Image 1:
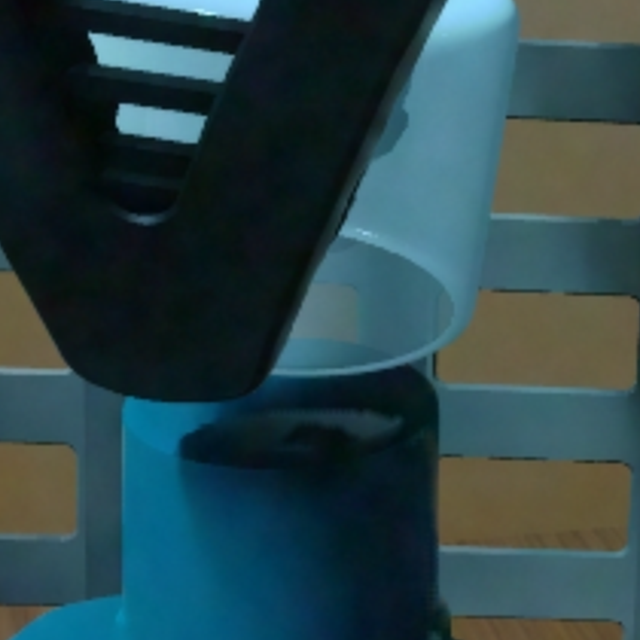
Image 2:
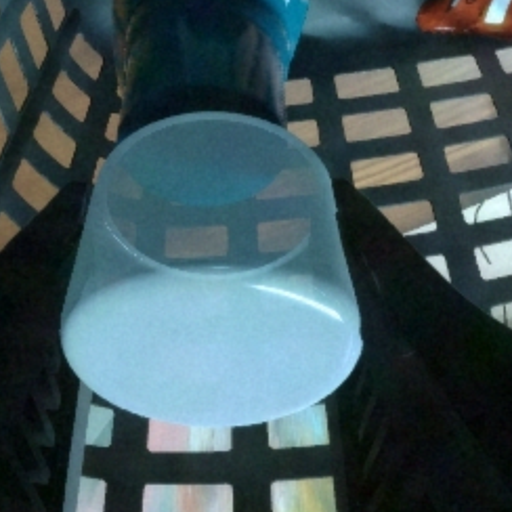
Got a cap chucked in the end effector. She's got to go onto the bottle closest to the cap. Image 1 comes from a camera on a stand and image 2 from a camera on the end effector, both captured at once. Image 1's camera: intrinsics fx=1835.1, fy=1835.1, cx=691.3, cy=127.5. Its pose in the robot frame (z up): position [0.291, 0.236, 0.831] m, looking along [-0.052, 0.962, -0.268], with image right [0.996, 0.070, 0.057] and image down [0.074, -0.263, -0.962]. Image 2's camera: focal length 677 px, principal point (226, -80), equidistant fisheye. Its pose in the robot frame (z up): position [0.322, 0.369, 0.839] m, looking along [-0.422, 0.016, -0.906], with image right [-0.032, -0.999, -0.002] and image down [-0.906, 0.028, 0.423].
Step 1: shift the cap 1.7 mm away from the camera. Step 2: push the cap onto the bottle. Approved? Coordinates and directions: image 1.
No. Tilt the cap's rear end 6.2 deg left and 2.4 deg away from the camera, pivoting on its leading end. Then make that move, and guide it straight on.
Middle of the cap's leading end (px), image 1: (271, 290)
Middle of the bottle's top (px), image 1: (282, 389)
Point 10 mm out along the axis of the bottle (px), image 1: (282, 277)
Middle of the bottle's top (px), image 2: (201, 156)
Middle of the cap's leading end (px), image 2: (213, 205)
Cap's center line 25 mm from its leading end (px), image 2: (211, 350)
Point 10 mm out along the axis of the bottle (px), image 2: (199, 206)
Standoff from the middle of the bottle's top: 9.5 mm
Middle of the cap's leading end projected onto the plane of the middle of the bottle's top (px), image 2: (214, 157)
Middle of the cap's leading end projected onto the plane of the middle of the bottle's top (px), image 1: (271, 398)
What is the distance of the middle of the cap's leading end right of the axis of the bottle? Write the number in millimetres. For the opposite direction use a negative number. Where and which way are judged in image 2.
1.9
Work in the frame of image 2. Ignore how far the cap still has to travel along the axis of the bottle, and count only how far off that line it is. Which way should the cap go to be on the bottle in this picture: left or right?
left
